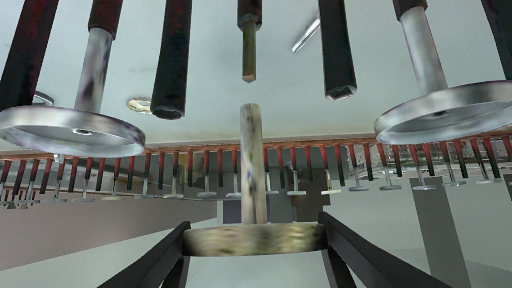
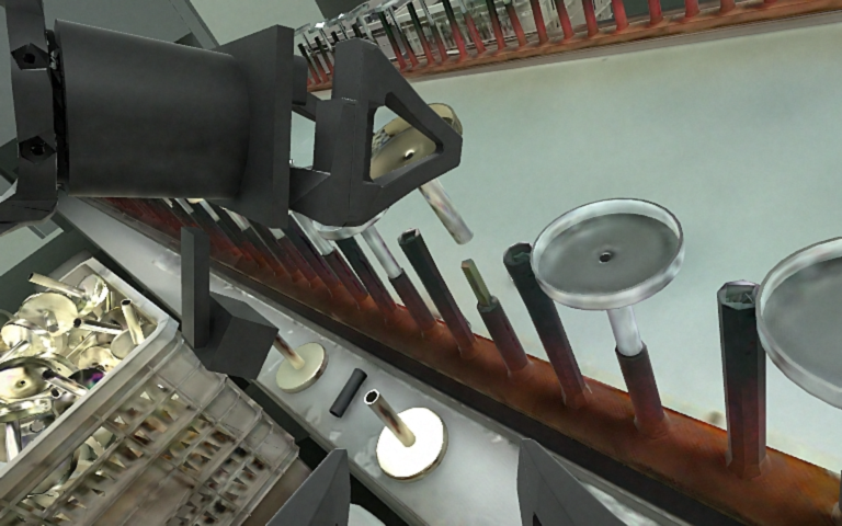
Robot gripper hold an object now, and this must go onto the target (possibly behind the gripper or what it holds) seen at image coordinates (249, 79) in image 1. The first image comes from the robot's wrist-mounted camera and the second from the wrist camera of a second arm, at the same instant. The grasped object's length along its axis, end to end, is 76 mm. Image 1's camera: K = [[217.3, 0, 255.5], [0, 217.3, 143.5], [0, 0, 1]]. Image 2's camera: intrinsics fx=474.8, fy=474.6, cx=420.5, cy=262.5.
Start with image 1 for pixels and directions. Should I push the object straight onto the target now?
Not yet. Swing the object's tail end 7° farther from the camera, pivoting on its leading end. Move the object 7.4 mm closer to the camera. Then guide it straight on.

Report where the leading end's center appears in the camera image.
[250, 109]

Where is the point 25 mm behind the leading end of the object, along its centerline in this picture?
[251, 147]

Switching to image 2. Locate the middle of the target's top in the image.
[466, 262]

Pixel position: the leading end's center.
[464, 237]

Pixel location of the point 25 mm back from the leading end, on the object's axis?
[445, 209]

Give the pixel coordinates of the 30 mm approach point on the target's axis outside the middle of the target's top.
[448, 227]

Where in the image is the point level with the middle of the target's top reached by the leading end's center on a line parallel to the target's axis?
[473, 255]

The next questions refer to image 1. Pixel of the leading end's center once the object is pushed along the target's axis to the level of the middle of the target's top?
[249, 86]

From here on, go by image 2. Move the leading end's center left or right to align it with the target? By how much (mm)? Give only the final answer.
6.1 mm left

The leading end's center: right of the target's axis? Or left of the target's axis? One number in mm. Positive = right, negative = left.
6.1
